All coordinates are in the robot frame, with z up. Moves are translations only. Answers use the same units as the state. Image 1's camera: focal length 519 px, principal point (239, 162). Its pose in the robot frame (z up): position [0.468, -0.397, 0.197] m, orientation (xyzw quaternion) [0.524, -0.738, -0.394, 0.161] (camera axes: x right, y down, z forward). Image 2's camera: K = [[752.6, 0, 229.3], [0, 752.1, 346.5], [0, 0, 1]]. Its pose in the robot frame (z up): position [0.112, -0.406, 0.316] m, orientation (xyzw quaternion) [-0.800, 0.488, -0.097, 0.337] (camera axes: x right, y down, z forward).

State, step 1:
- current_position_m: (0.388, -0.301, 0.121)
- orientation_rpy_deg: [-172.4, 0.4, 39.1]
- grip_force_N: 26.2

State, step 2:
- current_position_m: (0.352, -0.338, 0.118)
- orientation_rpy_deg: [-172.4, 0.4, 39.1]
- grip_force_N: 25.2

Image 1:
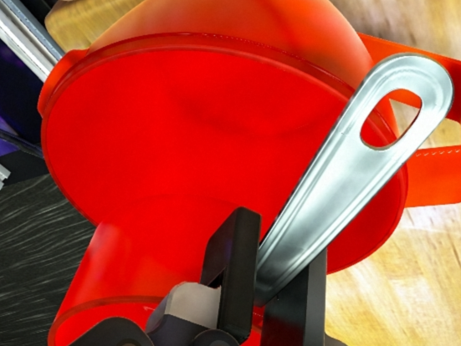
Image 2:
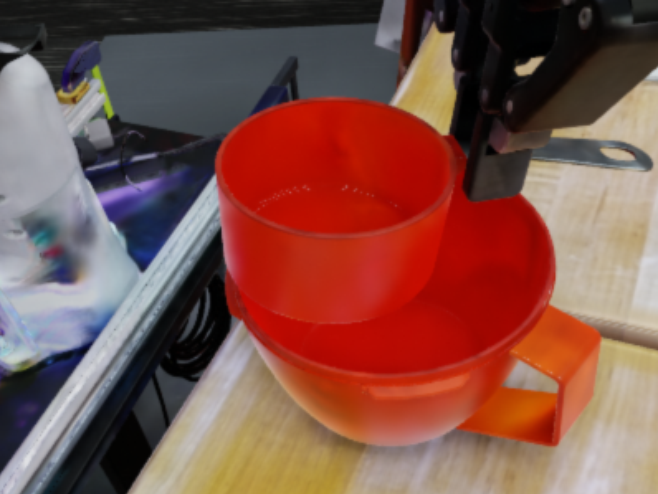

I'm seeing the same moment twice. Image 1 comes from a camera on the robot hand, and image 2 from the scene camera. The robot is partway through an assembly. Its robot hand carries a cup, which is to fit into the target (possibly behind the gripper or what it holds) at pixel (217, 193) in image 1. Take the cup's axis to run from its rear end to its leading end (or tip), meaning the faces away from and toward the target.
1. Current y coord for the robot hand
-0.338 m
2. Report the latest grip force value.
25.2 N
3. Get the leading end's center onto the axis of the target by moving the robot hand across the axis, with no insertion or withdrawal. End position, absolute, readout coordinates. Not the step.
(0.375, -0.353, 0.118)
